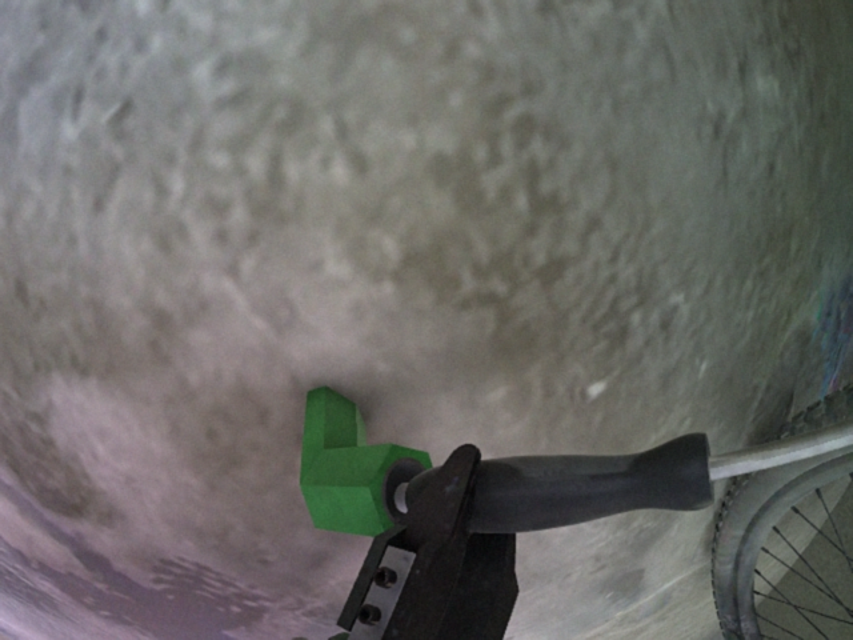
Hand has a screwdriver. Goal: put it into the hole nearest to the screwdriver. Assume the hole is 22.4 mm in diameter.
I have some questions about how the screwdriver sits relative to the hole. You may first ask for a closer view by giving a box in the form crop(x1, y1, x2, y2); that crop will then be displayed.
crop(270, 300, 610, 640)
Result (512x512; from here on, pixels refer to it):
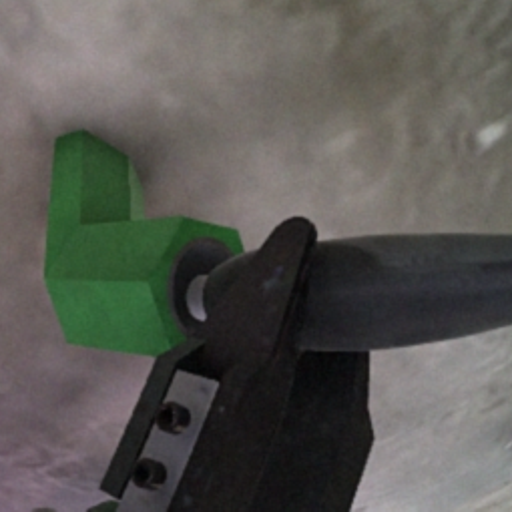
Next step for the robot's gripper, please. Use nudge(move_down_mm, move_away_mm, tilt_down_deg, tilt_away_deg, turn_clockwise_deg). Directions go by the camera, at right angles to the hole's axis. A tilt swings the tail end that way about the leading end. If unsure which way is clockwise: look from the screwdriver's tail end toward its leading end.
nudge(-1.7, 3.6, 0, 0, 0)
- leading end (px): (201, 297)
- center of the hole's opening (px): (208, 290)
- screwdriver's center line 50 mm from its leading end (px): (403, 290)
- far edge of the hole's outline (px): (240, 290)
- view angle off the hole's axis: 46°
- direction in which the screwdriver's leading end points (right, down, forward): [-0.75, 0.28, 0.60]
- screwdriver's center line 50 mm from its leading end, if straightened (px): (403, 291)
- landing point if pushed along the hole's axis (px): (197, 297)
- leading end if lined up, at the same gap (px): (212, 290)
